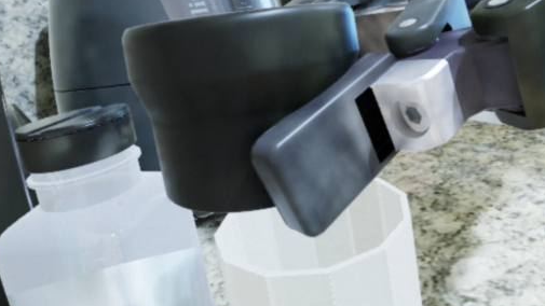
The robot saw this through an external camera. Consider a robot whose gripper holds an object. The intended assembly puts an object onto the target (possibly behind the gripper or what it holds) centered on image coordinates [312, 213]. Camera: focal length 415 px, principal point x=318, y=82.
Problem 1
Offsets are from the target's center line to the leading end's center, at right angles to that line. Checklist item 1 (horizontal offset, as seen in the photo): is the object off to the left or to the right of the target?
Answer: Left
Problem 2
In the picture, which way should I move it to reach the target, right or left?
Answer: right
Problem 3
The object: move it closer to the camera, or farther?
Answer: Closer
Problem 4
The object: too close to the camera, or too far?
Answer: Too far
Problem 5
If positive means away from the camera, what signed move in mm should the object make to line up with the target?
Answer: -18 mm
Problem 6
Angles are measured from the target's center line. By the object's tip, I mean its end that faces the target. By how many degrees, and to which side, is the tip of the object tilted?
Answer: 2.0° to the left
